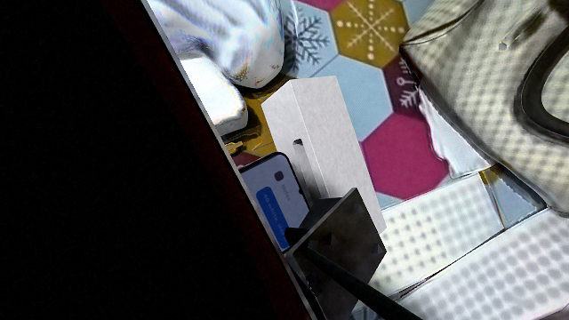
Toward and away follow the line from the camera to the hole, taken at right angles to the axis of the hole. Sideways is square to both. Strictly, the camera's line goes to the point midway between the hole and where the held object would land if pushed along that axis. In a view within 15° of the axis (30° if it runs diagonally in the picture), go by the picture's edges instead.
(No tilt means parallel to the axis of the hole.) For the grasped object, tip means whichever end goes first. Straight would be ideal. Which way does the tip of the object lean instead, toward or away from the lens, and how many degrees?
Toward the lens, 15.4°

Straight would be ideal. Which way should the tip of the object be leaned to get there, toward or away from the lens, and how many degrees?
Away from the lens, 15.4°

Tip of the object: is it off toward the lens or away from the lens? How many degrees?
Toward the lens, 15.4°

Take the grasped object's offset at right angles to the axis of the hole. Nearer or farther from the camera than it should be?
farther

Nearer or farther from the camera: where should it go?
nearer

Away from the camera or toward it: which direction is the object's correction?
Toward the camera.

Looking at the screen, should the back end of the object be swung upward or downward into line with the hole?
upward

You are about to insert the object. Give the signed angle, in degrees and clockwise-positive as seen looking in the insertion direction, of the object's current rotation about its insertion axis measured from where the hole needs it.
+6.0°

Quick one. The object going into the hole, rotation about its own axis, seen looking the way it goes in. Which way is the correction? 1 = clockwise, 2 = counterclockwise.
2

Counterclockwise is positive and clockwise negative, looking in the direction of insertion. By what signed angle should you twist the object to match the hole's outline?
+6.0°
